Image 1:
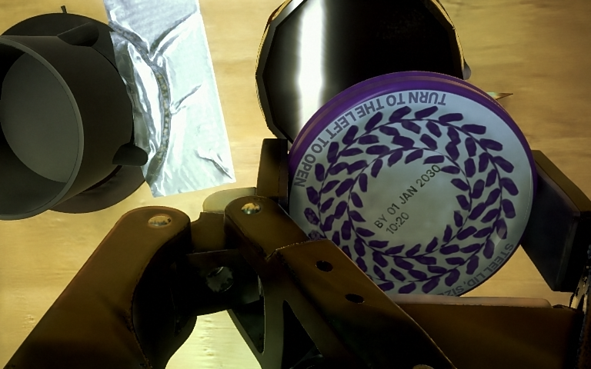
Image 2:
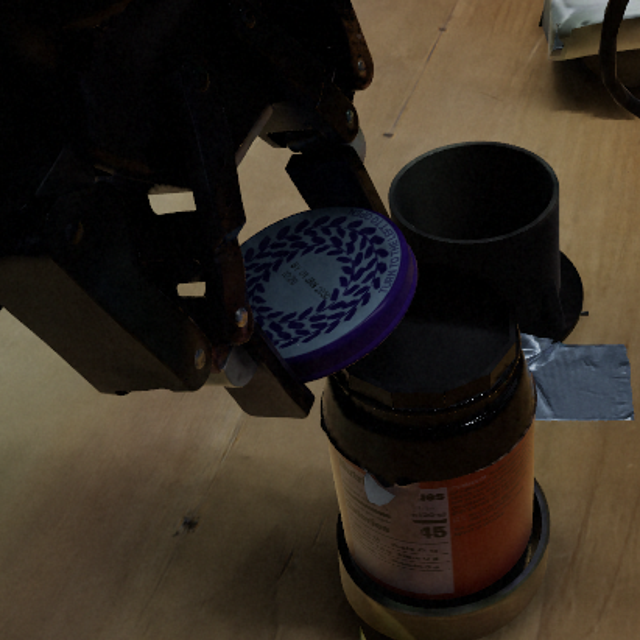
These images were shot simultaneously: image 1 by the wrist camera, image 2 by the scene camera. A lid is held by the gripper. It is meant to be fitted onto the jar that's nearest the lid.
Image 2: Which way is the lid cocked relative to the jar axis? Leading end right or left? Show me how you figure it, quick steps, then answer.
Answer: Leading end at (313, 300)
10 mm back along its center line: (299, 277)
If it were straight, that would be at (308, 275)
The difference has a component of 9.0 px left
At about 3.47 px/mm, that's 9.0 / 3.47 = 2.6 mm
Its tail end leans asin(2.6 / 10) = 15° that way, so its leading end points right
Final answer: Right
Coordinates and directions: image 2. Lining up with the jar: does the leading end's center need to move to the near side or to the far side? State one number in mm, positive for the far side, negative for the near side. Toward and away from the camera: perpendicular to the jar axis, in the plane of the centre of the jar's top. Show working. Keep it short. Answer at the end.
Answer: Leading end at (313, 300), jar at (423, 324)
Gap along the axis ≈ 15.8 mm
Pushed straight on, it lands at (319, 338)
Its miss has a component of 0.7 px to the near side
Scale that way ≈ 2.23 px/mm
Offset = 0.7 / 2.23 = 0.3 mm
Final answer: 0.3
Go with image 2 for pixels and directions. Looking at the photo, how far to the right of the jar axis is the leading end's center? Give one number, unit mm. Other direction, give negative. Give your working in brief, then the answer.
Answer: Leading end at (313, 300), jar at (423, 324)
Gap along the axis ≈ 15.8 mm
Pushed straight on, it lands at (319, 338)
Its miss has a component of 104.2 px left
Scale that way ≈ 3.23 px/mm
Offset = 104.2 / 3.23 = 32.3 mm
Final answer: -32.3
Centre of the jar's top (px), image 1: (358, 79)
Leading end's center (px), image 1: (404, 191)
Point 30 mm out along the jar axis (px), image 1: (358, 81)
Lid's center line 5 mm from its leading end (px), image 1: (407, 200)
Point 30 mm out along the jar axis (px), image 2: (417, 250)
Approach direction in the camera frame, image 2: [0.02, 0.71, 0.70]
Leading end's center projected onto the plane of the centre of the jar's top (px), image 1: (399, 180)
